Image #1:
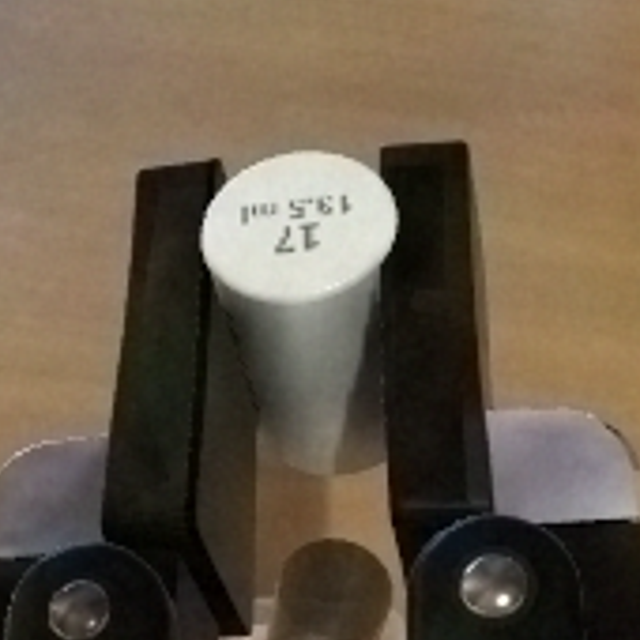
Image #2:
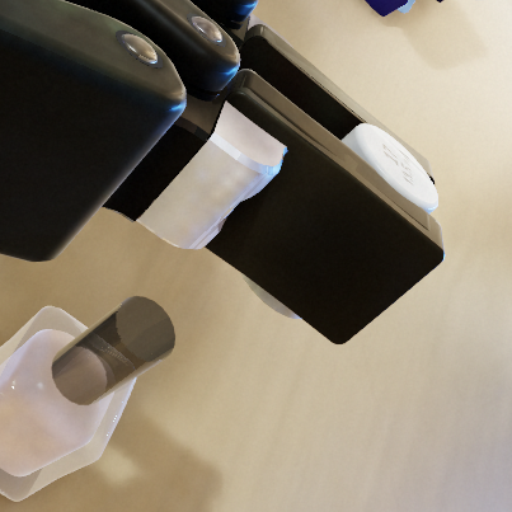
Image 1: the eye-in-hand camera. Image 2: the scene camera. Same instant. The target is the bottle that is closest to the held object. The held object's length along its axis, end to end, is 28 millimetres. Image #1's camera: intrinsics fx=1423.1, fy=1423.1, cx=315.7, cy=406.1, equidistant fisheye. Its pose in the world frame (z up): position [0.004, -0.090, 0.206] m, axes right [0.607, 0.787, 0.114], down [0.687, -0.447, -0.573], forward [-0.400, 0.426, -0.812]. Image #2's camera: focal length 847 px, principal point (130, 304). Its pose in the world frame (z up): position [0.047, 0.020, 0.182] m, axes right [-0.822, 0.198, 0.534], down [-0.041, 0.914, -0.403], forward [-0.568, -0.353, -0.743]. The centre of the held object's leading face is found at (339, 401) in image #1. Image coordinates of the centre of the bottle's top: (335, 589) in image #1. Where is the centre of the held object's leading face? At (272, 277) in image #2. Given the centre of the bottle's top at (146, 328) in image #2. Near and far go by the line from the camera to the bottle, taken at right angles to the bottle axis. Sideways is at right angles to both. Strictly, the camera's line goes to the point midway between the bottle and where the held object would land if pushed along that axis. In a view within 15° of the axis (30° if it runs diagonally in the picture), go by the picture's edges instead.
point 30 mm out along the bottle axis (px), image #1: (375, 441)
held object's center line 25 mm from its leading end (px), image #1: (301, 239)
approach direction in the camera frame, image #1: [-0.11, 0.57, 0.81]
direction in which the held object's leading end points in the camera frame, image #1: [0.14, 0.55, 0.82]
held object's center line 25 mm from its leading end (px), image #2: (387, 174)
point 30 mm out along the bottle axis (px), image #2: (250, 255)
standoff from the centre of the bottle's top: 27 mm
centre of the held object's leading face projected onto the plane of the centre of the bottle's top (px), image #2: (178, 337)
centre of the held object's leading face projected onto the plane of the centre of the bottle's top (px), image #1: (310, 536)

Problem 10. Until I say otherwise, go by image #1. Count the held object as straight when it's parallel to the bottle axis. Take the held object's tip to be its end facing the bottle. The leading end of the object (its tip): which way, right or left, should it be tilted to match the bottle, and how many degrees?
Left, 14°

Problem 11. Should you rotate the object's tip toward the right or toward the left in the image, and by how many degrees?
Toward the left, 14°

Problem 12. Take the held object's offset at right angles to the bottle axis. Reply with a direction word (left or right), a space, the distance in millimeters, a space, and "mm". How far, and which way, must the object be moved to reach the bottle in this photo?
right 4 mm

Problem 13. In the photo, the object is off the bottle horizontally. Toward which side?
The left side

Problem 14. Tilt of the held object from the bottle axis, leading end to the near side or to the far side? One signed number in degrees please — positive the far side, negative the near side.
5

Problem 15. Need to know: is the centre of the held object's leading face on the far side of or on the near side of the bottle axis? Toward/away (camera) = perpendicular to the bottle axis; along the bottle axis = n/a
far side

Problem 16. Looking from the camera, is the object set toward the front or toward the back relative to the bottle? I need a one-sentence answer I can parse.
It is set toward the back.

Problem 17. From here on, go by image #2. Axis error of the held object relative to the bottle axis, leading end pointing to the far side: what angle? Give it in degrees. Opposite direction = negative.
-13

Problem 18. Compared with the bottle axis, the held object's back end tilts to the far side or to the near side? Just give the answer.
far side
